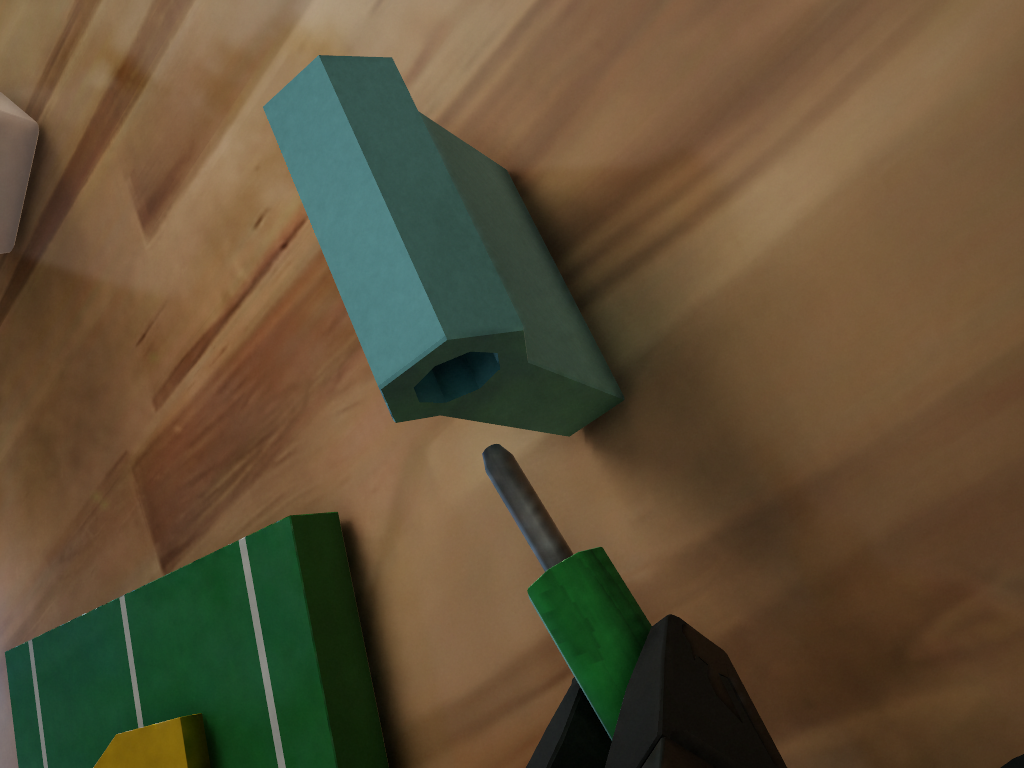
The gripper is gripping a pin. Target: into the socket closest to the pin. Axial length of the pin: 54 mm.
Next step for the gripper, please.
Tilt the pin's rear end 6° to the left, pivoting on its leading end. Shift the pin 10 mm nearer to the camera. Then push it straight in.
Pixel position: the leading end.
[490, 448]
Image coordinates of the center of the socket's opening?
[457, 377]
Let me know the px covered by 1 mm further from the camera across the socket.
2.7
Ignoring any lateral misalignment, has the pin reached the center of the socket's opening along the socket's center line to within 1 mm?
No
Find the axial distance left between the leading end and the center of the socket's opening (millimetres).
9
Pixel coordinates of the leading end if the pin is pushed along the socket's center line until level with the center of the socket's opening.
[468, 401]
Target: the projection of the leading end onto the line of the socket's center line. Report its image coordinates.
[480, 427]
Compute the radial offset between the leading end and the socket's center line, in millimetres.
10
